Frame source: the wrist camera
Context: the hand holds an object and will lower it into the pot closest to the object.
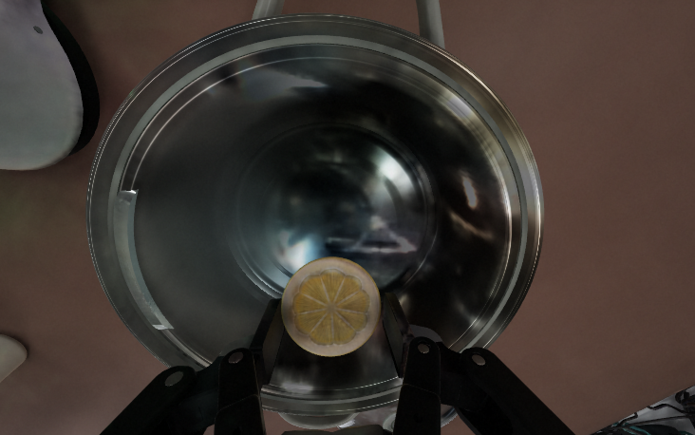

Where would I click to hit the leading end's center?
[331, 304]

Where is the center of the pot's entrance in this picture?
[331, 277]

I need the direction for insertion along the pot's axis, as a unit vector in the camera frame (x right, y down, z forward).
[-0.06, -0.38, 0.92]

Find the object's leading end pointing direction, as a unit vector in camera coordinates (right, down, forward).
[-0.04, -0.03, 1.00]

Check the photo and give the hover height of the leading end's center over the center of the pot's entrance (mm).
11

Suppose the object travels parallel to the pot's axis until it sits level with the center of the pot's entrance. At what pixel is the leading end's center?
[331, 293]

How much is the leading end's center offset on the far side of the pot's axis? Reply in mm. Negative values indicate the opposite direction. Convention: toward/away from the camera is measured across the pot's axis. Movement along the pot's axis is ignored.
12

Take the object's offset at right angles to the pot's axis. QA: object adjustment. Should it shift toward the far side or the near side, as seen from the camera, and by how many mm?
Near side, 12 mm

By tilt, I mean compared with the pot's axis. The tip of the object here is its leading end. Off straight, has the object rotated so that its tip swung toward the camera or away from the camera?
Away from the camera

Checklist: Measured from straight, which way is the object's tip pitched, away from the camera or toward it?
The tip is pitched 21° away from the camera.

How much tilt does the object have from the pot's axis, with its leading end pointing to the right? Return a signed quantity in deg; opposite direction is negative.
2
